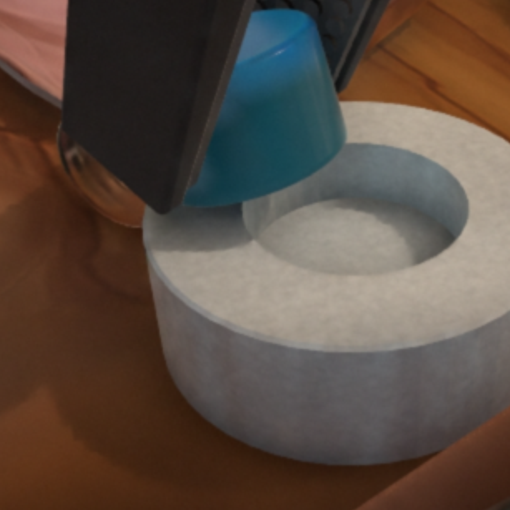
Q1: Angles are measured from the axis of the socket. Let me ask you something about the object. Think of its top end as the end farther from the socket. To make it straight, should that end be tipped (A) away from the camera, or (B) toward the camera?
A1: B
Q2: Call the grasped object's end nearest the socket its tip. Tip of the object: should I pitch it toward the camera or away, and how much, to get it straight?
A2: Away, 10.2°
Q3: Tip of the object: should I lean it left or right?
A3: Left.
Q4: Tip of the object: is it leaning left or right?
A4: Right.
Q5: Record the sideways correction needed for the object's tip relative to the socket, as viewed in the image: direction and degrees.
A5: Left, 14.2°
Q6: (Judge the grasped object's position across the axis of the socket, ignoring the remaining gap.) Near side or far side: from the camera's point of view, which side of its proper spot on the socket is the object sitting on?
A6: Far side
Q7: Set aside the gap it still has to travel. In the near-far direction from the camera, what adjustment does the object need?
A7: Move it nearer the camera.
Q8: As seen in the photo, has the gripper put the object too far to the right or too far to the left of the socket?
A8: It has put it too far to the left.
